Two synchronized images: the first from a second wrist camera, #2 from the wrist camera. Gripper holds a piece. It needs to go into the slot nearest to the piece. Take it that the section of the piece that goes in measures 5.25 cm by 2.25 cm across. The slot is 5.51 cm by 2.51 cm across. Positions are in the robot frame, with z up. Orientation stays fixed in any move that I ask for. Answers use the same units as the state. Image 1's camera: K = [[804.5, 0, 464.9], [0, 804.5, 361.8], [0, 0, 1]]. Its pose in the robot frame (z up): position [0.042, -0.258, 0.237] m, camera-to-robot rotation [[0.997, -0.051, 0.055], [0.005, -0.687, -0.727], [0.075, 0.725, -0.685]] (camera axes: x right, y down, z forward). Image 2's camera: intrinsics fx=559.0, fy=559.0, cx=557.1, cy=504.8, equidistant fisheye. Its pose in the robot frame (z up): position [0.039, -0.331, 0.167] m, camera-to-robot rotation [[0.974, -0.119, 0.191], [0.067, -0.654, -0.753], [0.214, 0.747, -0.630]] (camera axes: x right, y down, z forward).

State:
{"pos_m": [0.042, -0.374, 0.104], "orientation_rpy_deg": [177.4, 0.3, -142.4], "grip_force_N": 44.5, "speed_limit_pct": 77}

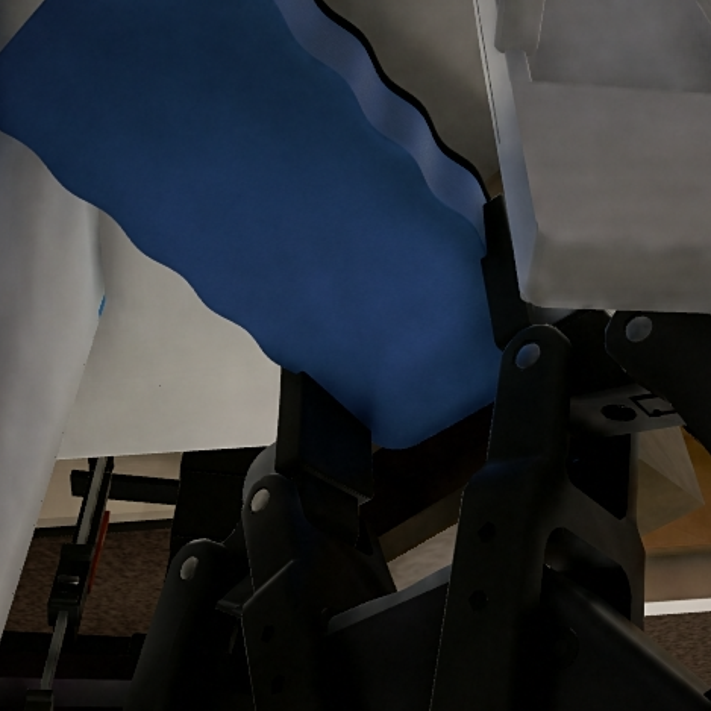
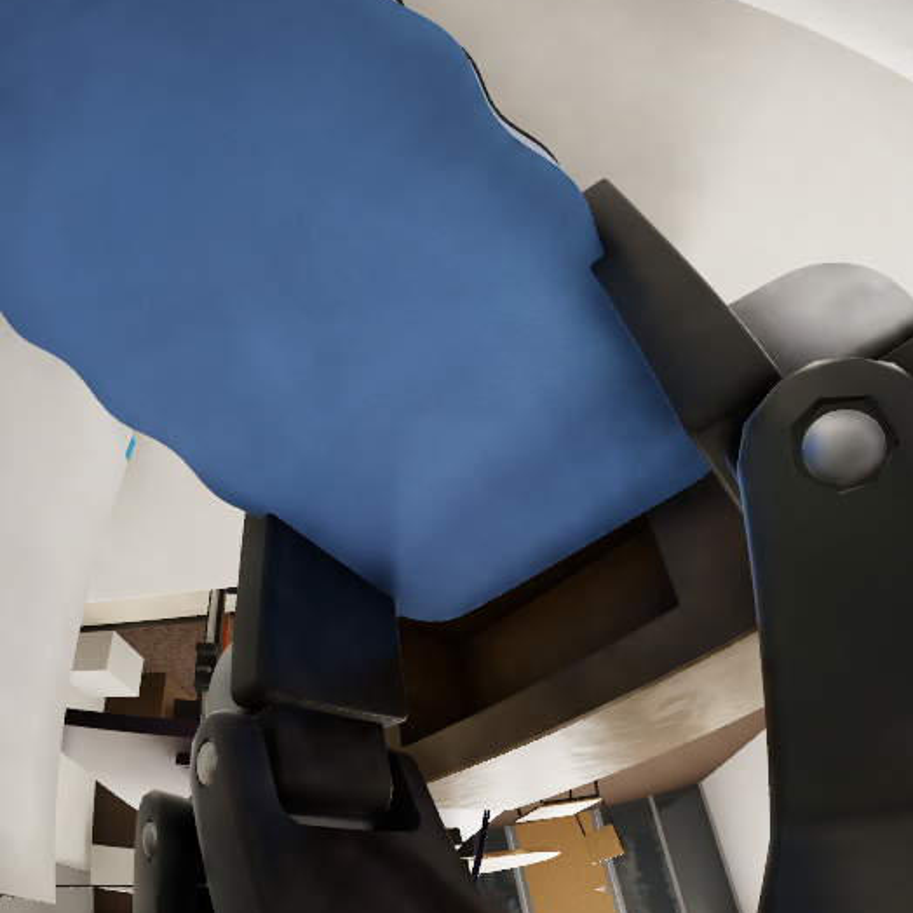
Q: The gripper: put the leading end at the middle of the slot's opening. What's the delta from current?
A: [-0.011, -0.015, 0.009]
